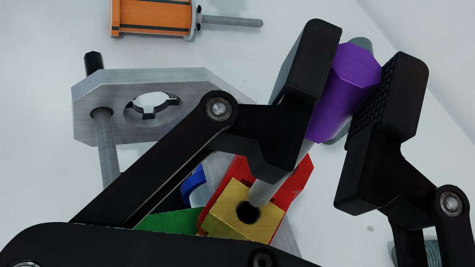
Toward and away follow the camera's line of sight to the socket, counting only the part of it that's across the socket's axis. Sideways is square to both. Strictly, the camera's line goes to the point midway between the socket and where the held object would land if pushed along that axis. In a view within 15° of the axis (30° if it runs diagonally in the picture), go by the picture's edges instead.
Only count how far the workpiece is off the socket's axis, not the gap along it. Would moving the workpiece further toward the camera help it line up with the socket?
Yes

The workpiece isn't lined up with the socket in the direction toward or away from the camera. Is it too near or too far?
Too far

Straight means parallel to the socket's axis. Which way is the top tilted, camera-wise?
Toward the camera.

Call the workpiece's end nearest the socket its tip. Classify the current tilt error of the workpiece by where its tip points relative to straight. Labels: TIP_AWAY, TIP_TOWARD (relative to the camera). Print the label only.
TIP_AWAY

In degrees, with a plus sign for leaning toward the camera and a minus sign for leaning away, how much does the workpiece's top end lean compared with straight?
+2°
